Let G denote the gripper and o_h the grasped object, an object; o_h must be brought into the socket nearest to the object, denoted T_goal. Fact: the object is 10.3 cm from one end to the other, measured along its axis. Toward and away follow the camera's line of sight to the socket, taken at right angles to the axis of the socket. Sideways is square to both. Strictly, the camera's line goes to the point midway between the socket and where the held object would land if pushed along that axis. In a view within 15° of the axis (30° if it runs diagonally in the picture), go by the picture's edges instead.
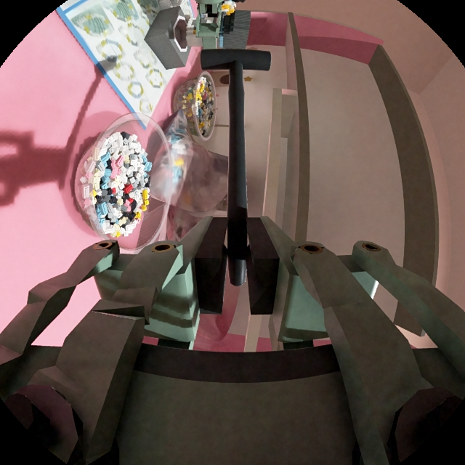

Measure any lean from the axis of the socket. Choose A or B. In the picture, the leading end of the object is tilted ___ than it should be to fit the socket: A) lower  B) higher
B
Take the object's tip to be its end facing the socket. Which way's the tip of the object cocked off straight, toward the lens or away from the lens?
Toward
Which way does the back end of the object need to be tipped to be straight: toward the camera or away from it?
The back end needs to be tipped toward the camera.
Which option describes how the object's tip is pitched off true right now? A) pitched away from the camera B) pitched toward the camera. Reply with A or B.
B
